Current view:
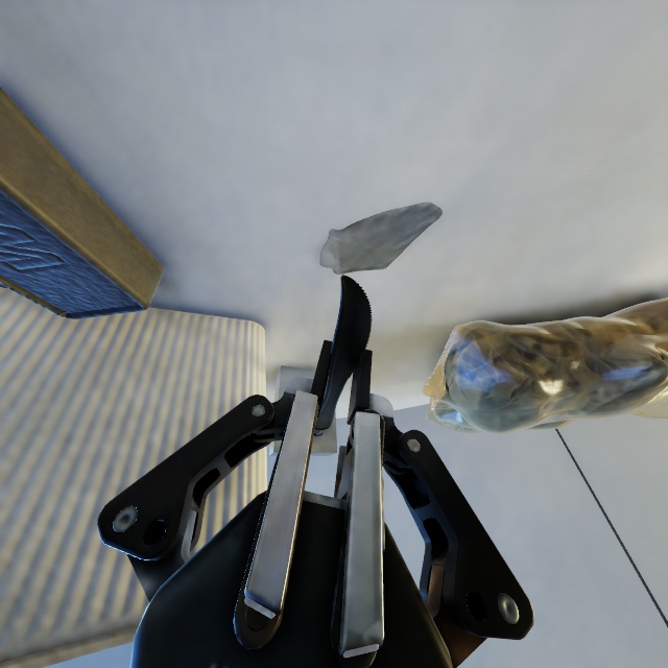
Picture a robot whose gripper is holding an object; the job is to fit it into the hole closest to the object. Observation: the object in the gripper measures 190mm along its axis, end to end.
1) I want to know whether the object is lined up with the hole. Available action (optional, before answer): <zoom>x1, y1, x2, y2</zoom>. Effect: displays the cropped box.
<zoom>280, 370, 390, 480</zoom>
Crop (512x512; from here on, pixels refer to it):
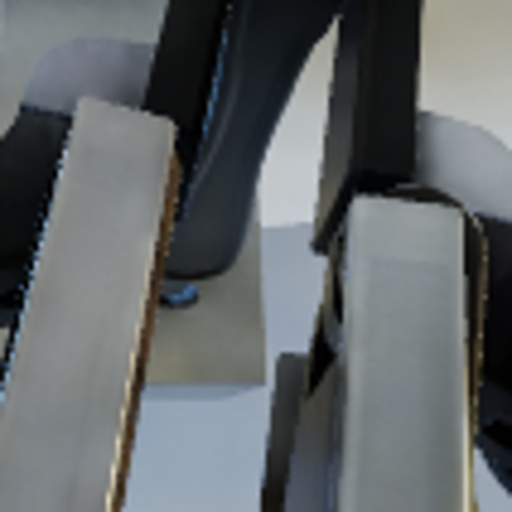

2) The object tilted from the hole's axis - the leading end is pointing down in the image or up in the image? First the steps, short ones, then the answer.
Leading end at (187, 275)
50 mm back along its center line: (211, 192)
If it were straight, that would be at (278, 218)
The difference has a component of 21.9 px up in the image
At about 5.57 px/mm, that's 21.9 / 5.57 = 3.9 mm
Its tail end leans asin(3.9 / 50) = 4° that way, so its leading end points down in the image
Answer: down

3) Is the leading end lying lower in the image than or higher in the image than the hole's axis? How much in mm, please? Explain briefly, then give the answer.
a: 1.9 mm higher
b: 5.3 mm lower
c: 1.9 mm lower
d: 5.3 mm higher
Leading end at (187, 275), hole at (153, 293)
Gap along the axis ≈ 10.8 mm
Pushed straight in, it lands at (171, 285)
Its miss has a component of 8.8 px up in the image
Scale that way ≈ 4.72 px/mm
Offset = 8.8 / 4.72 = 1.9 mm
Answer: a

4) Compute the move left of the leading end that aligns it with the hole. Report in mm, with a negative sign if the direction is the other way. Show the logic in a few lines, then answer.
Leading end at (187, 275), hole at (153, 293)
Gap along the axis ≈ 10.8 mm
Pushed straight in, it lands at (171, 285)
Its miss has a component of 18.2 px right
Scale that way ≈ 4.24 px/mm
Offset = 18.2 / 4.24 = 4.3 mm
Answer: 4.3

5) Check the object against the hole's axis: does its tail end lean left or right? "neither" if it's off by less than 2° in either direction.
left

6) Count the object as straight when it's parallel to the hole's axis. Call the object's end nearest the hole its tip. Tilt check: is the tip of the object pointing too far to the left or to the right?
right

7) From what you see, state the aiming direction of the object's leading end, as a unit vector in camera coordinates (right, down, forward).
[-0.13, 0.62, 0.77]

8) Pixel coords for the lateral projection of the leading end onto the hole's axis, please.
(168, 283)
